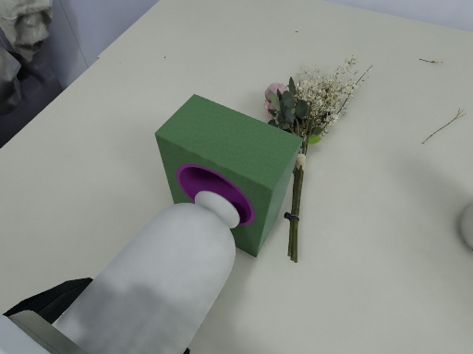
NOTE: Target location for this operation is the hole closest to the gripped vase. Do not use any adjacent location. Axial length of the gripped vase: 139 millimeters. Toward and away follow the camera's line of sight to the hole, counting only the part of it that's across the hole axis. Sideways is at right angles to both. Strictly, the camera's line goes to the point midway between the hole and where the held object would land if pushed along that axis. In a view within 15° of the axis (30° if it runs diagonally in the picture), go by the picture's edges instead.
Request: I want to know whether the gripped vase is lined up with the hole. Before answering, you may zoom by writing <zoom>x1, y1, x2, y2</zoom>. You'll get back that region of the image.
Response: <zoom>100, 94, 360, 354</zoom>
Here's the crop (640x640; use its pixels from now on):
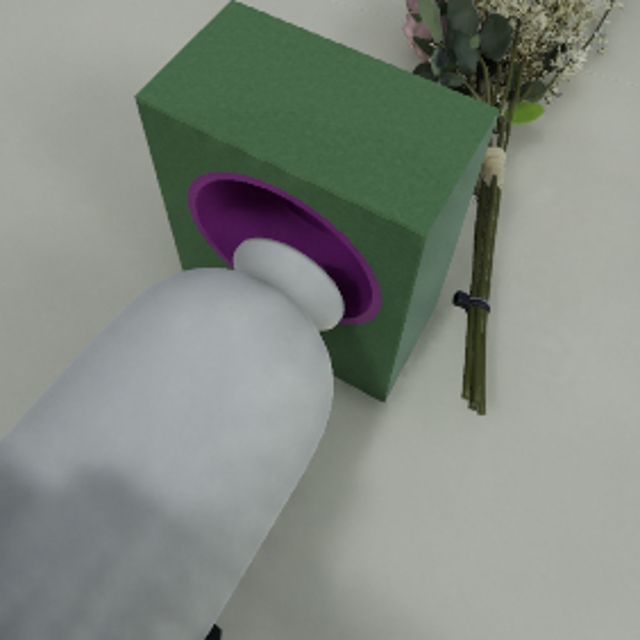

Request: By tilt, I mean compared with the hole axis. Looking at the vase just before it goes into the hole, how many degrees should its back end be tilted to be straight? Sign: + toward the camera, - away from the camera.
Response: -5°

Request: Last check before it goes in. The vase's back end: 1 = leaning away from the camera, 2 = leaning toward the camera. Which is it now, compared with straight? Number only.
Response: 2

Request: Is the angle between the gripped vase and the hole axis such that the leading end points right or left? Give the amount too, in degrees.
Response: 2° right

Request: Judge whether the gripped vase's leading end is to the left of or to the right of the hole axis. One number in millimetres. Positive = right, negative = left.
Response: 8.7
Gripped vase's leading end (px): [289, 283]
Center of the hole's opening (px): [281, 253]
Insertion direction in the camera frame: [0.49, -0.70, 0.52]
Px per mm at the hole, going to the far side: 1.1
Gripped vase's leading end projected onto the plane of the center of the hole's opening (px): [301, 264]
